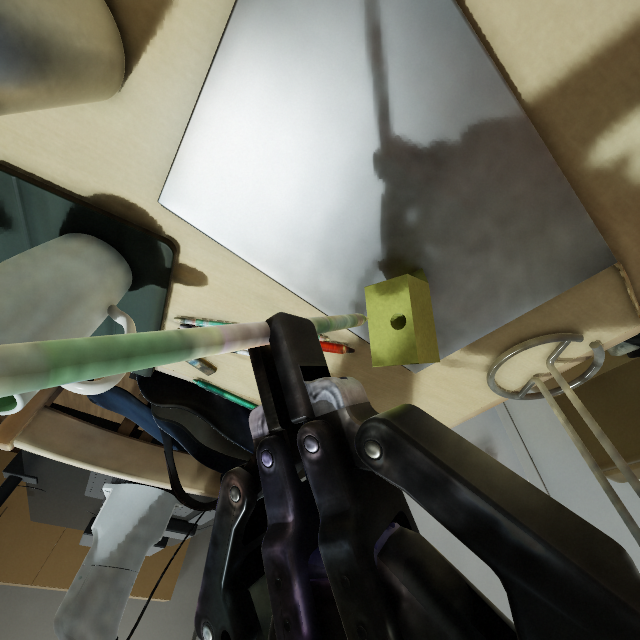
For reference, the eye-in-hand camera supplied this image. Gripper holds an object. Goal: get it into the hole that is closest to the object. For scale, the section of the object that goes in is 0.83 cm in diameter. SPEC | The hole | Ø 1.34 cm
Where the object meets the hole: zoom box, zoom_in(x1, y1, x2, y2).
zoom_in(330, 270, 430, 370)
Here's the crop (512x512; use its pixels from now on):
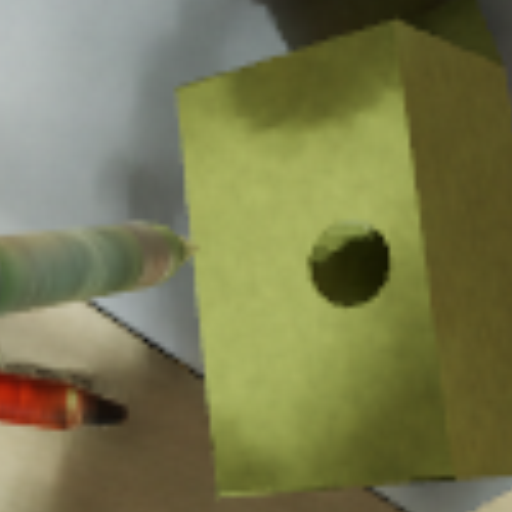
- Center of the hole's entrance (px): (348, 263)
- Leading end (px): (193, 248)
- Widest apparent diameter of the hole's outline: 90 px
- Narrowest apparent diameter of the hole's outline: 80 px
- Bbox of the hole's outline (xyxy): [309, 219, 390, 307]
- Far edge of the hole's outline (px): (309, 257)
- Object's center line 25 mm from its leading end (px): (124, 257)
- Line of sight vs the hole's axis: 28.3°
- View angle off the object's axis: 19.7°
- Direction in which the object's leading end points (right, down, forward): [0.49, -0.05, 0.87]
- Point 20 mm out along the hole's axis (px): (280, 252)
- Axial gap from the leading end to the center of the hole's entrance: 34.2 mm
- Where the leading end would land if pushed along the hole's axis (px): (318, 267)
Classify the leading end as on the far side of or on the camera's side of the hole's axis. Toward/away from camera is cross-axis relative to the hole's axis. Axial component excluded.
Far side
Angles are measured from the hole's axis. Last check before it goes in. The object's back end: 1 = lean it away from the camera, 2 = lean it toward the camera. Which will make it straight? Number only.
1
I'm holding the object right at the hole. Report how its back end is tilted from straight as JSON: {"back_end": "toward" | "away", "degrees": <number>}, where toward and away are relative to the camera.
{"back_end": "toward", "degrees": 15.4}
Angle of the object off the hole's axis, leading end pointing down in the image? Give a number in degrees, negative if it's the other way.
-5.6
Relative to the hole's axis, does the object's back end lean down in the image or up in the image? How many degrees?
5.6° down
